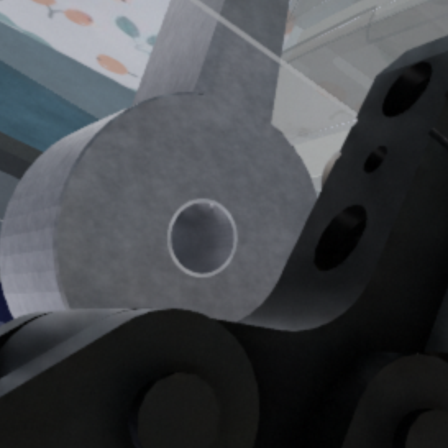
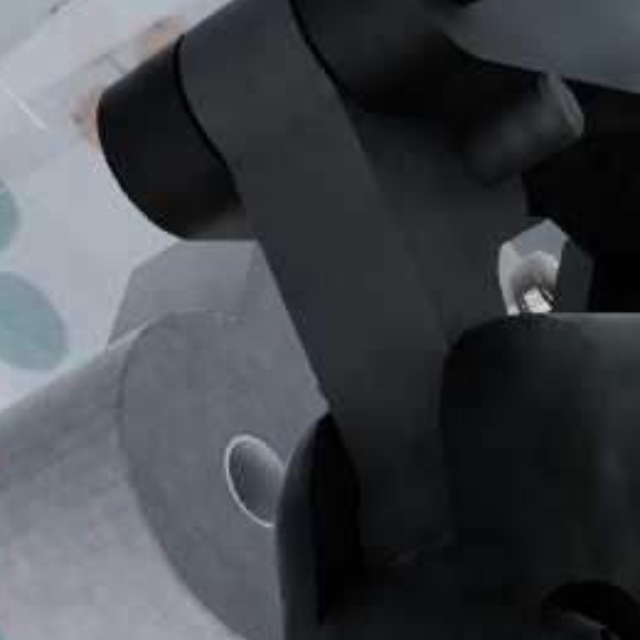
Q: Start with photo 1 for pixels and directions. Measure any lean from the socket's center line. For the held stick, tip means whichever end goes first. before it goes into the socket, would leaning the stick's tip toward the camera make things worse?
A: yes

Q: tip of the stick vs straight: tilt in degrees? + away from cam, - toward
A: -4°

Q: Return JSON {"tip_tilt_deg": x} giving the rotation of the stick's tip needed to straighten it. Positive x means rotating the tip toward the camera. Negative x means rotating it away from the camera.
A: {"tip_tilt_deg": -4}

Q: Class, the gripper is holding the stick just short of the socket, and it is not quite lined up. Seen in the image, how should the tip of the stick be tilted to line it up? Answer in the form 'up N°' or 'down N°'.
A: up 7°

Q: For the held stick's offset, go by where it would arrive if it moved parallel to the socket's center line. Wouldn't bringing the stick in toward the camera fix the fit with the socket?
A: No

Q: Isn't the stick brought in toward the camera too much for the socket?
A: Yes

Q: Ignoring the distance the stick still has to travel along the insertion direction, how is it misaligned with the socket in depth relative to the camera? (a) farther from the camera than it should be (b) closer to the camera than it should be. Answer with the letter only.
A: b

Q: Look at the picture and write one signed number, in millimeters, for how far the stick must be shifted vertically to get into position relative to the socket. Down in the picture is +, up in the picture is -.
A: +3.6 mm

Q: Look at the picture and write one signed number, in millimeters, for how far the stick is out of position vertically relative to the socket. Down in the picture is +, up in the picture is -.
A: -3.6 mm
